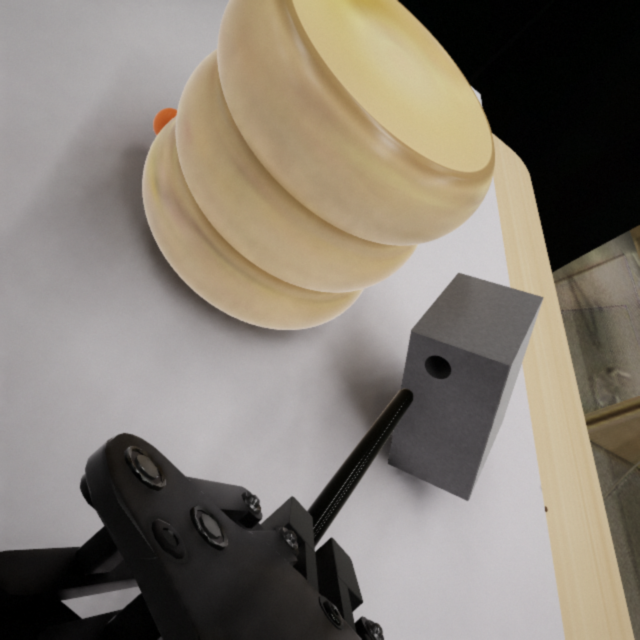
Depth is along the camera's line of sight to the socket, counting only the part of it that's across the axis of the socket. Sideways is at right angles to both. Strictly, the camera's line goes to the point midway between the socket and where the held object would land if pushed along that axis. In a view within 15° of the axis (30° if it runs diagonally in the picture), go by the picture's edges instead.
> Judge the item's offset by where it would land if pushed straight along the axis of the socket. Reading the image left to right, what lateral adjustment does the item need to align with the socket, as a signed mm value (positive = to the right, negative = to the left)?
+3.4 mm
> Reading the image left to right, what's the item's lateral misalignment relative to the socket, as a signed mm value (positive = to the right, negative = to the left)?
-3.4 mm
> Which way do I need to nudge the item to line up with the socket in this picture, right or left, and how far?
Right, 3.4 mm
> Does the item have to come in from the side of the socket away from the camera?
Yes
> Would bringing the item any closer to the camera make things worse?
No
